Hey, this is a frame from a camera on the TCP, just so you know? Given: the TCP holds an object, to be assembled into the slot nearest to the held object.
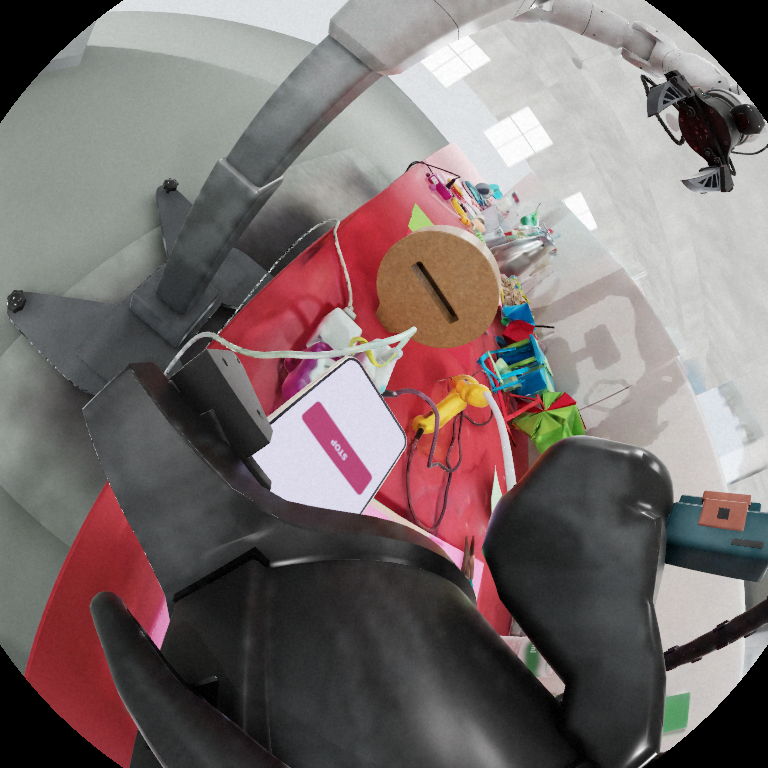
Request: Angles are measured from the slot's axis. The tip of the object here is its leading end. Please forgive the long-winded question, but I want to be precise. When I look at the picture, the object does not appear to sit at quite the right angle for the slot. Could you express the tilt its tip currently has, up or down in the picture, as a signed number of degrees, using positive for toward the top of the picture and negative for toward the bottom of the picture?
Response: -6°
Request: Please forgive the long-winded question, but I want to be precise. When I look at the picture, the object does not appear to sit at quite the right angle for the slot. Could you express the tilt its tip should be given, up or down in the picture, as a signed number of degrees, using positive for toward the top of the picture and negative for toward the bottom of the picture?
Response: +6°
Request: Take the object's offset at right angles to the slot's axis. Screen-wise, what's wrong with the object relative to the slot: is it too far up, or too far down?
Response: It's too far down on the screen.
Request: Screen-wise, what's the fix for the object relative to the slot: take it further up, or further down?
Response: Take it further up on the screen.
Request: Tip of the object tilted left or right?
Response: Right
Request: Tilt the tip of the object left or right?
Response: Left
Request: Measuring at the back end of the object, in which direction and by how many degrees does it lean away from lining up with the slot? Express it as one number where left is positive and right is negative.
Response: +5°
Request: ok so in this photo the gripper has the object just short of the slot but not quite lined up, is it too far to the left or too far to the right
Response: too far to the right
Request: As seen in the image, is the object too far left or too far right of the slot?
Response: Too far right
